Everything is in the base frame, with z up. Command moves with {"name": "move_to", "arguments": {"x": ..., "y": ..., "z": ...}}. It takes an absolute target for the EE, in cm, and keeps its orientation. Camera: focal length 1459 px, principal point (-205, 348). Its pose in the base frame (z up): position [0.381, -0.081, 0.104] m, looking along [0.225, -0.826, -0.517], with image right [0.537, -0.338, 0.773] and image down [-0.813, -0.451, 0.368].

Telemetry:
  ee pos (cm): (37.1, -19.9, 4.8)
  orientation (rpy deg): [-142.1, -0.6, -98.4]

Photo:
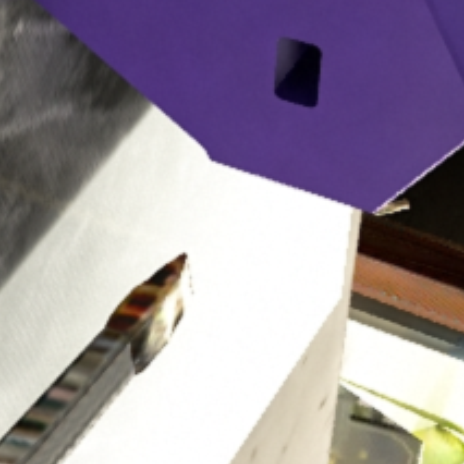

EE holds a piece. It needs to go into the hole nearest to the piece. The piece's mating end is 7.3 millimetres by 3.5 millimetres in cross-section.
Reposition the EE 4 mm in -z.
{"name": "move_to", "arguments": {"x": 37.1, "y": -19.9, "z": 4.4}}
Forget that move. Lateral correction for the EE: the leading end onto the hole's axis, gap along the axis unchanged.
{"name": "move_to", "arguments": {"x": 37.1, "y": -20.0, "z": 4.4}}
